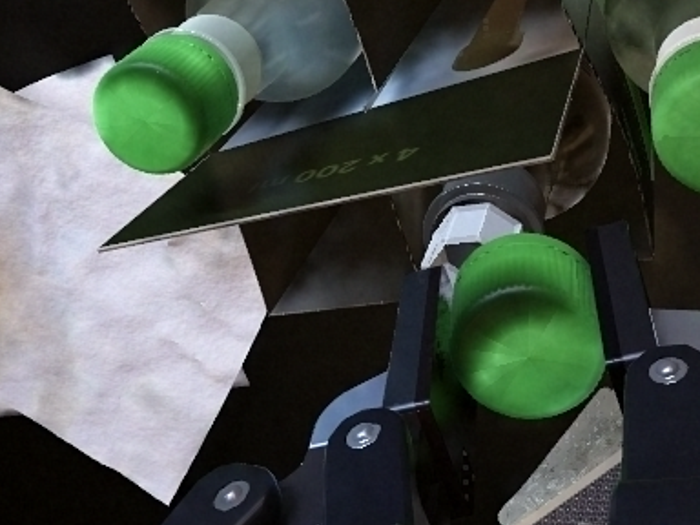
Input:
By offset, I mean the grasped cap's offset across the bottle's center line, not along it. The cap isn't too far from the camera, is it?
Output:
No, it isn't.
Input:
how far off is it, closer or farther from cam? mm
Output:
closer, 11.8 mm
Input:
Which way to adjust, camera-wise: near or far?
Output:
Far.
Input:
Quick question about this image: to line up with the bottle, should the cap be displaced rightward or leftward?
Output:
It should be displaced leftward.
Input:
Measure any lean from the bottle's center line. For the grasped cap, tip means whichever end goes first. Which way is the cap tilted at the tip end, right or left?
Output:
Left
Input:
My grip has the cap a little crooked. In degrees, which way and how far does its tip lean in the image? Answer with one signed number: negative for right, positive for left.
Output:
8°
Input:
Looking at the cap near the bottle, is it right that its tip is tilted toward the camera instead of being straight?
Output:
No
